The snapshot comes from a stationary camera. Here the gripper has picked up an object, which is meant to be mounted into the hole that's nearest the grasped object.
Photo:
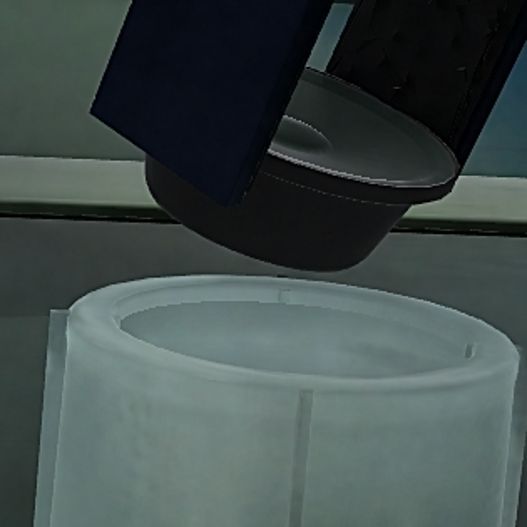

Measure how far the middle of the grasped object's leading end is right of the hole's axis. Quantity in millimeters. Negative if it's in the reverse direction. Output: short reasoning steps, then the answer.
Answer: Bottom at (251, 228), hole at (294, 327)
Gap along the axis ≈ 6.0 mm
Pushed straight in, it lands at (247, 267)
Its miss has a component of 52.1 px left
Scale that way ≈ 6.96 px/mm
Offset = 52.1 / 6.96 = 7.5 mm
Answer: -7.5
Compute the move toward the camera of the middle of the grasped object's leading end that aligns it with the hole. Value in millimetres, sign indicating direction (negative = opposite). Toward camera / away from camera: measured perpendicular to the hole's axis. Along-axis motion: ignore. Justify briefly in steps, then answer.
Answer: Bottom at (251, 228), hole at (294, 327)
Gap along the axis ≈ 6.0 mm
Pushed straight in, it lands at (247, 267)
Its miss has a component of 55.3 px away from the camera
Scale that way ≈ 1.57 px/mm
Offset = 55.3 / 1.57 = 35.2 mm
Answer: +35.2
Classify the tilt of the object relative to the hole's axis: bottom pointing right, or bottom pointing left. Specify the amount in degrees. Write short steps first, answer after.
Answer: Bottom at (251, 228)
10 mm back along its center line: (273, 167)
If it were straight, that would be at (257, 162)
The difference has a component of 17.0 px right
At about 6.78 px/mm, that's 17.0 / 6.78 = 2.5 mm
Its rear end leans asin(2.5 / 10) = 14° that way, so its bottom points left
Answer: left, 14°
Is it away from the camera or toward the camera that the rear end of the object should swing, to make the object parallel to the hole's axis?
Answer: away
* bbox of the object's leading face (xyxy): [145, 178, 356, 280]
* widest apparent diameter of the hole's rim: 357 px
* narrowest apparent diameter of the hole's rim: 84 px
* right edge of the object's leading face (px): (356, 264)
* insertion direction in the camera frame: [-0.10, 0.97, 0.22]
